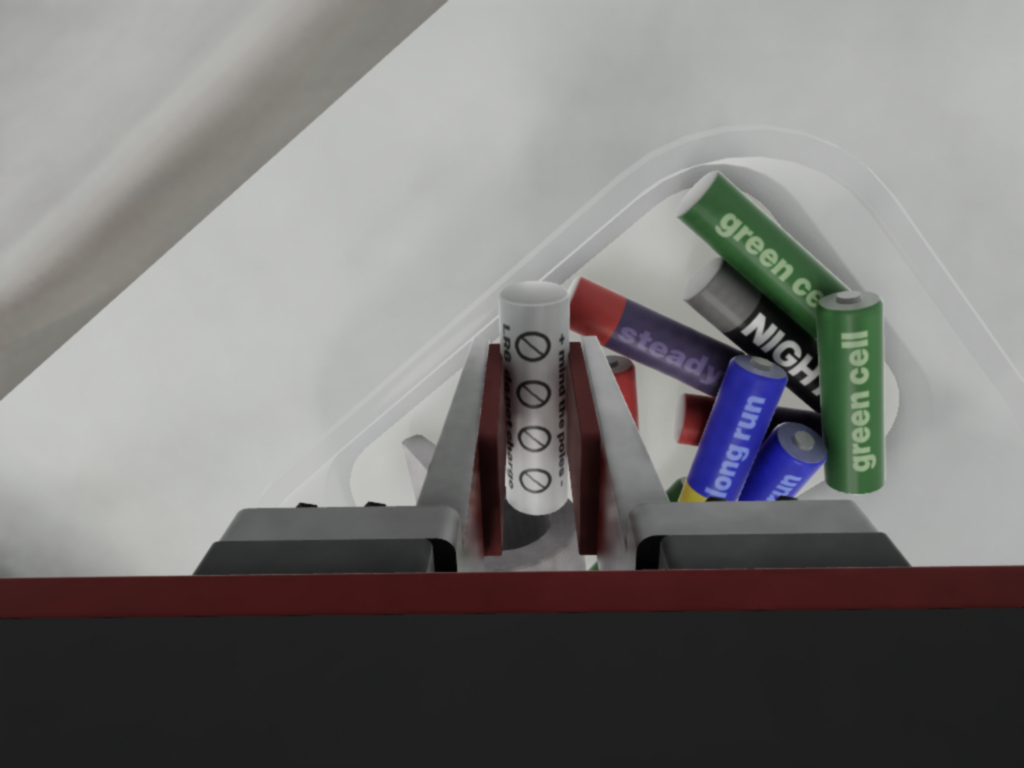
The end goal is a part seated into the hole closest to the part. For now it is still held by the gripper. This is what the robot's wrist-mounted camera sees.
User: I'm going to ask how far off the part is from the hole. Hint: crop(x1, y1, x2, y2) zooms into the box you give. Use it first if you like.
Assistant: crop(360, 270, 690, 600)
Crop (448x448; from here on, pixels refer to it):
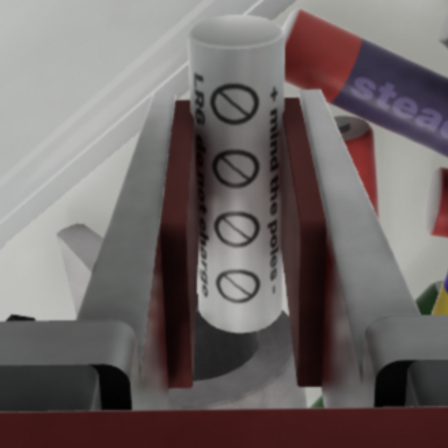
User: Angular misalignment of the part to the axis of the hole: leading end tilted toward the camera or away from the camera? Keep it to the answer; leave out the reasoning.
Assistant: Away
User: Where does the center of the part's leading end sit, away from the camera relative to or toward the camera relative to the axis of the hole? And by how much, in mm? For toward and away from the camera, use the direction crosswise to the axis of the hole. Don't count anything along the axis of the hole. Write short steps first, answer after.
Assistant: Leading end at (240, 316), hole at (202, 343)
Gap along the axis ≈ 4.5 mm
Pushed straight in, it lands at (244, 339)
Its miss has a component of 2.9 px toward the camera
Scale that way ≈ 3.46 px/mm
Offset = 2.9 / 3.46 = 0.8 mm
Final answer: Toward, 0.8 mm
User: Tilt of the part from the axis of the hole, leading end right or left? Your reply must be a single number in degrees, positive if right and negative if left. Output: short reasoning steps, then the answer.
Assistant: Leading end at (240, 316)
50 mm back along its center line: (235, 29)
If it were straight, that would be at (195, 29)
The difference has a component of 39.3 px right
At about 6.92 px/mm, that's 39.3 / 6.92 = 5.7 mm
Its tail end leans asin(5.7 / 50) = 7° that way, so its leading end points left
Final answer: -7
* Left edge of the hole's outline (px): (143, 353)
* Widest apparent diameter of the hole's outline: 118 px
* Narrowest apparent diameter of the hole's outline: 69 px
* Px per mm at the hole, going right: 5.9
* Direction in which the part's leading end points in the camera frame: [0.03, 0.90, 0.44]
